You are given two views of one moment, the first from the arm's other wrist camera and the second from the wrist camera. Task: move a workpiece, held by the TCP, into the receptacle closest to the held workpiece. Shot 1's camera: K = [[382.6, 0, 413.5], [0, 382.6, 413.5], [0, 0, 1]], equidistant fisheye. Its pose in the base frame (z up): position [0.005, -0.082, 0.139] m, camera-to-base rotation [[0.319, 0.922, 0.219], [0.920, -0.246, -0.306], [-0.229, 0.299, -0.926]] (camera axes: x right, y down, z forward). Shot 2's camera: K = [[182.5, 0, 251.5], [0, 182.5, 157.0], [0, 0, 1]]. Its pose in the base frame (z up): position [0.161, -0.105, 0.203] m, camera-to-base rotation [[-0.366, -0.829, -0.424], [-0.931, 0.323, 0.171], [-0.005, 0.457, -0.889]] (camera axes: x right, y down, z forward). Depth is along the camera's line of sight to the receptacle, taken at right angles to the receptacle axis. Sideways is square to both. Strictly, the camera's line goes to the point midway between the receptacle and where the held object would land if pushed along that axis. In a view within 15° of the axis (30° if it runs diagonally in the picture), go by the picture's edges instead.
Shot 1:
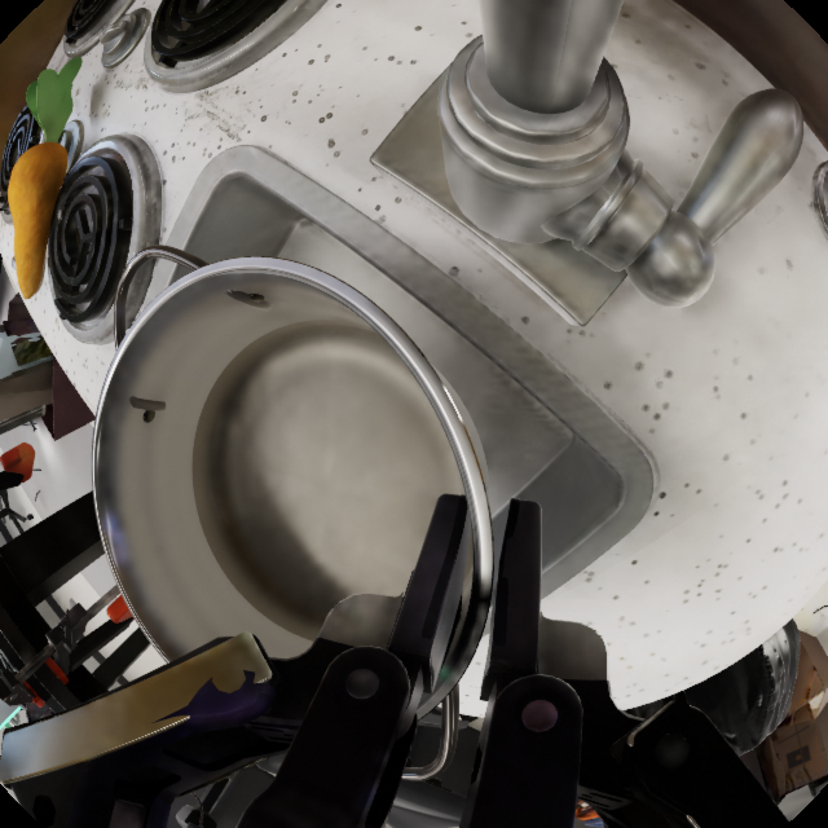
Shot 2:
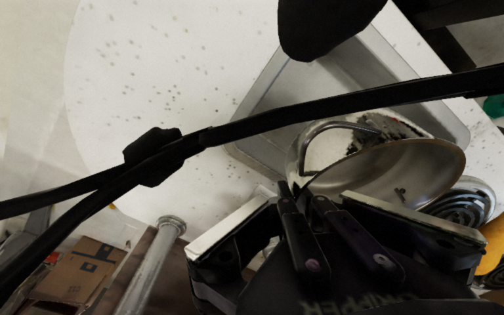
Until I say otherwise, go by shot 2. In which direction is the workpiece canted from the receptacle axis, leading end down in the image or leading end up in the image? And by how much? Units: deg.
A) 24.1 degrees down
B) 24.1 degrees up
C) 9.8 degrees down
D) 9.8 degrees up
D

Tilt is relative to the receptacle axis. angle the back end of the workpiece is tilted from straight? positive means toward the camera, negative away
-13.9°

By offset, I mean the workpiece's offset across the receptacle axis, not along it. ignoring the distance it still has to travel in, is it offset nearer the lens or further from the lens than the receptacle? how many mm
nearer the lens, 15.0 mm

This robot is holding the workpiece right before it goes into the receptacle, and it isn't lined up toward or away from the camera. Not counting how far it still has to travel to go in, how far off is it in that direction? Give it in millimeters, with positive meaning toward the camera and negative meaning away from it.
+15.0 mm

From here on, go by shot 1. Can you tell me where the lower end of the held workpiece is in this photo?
(329, 486)

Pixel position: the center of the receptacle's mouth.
(315, 451)

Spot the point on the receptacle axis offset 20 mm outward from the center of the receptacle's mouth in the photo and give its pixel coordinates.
(292, 470)

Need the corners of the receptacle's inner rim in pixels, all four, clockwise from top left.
(228, 163), (637, 492), (408, 658), (127, 414)

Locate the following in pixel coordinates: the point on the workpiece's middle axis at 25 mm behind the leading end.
(292, 500)

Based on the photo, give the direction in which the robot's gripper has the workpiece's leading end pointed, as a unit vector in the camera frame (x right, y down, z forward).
[0.28, -0.01, 0.96]

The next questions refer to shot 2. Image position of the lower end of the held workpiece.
(338, 150)

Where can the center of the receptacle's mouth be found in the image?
(344, 143)

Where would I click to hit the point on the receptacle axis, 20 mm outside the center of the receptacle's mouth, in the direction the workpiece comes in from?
(352, 150)

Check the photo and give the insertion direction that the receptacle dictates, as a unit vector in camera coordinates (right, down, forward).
[0.01, -0.46, 0.89]

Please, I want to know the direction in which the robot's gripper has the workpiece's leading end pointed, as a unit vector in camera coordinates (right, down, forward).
[-0.07, -0.69, 0.72]

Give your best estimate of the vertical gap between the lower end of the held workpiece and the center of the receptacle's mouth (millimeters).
24.0

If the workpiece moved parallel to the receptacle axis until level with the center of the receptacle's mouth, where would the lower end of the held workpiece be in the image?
(329, 142)

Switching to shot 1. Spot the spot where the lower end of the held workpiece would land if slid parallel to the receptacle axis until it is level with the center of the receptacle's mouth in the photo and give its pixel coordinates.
(353, 460)
